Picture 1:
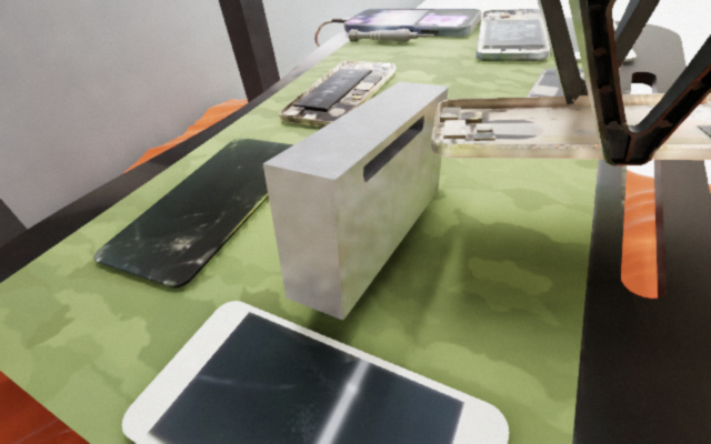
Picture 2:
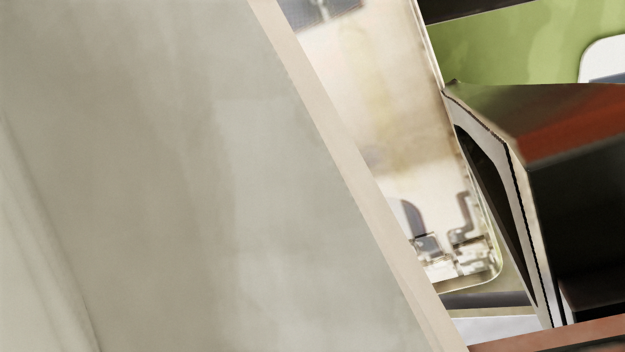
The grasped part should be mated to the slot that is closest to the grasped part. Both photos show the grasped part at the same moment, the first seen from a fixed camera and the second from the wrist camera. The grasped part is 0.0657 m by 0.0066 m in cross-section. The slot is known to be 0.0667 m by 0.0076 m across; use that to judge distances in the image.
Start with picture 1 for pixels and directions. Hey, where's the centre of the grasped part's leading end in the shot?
(433,125)

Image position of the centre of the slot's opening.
(397,145)

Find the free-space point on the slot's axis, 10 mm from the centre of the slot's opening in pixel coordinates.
(419,148)

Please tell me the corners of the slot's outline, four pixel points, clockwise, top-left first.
(363,166), (424,114), (423,129), (363,185)

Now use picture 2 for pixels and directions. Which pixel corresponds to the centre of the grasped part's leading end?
(419,293)

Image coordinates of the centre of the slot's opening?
(493,299)

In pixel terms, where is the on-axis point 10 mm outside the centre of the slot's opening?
(494,281)

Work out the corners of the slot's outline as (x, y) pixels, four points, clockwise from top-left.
(405,296), (583,287), (592,302), (406,311)

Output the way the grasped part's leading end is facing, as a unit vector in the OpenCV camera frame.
[0.44, 0.75, 0.50]

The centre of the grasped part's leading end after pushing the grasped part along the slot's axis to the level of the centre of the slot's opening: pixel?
(420,305)

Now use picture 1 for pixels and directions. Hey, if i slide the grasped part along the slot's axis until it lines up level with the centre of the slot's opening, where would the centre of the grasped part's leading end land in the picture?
(420,123)

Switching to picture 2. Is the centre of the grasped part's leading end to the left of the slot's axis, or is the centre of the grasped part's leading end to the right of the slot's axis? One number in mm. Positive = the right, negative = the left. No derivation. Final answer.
-27

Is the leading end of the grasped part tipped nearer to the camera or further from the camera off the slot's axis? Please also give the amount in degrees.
6.2 degrees further

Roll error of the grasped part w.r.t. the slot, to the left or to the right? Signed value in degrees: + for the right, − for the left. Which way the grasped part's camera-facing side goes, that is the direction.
0.7

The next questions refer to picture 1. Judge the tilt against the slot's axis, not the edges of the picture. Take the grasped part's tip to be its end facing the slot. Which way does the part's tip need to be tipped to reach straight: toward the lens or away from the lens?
Away from the lens, by 12.6°.

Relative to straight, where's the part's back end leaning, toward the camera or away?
It's leaning away from the camera.
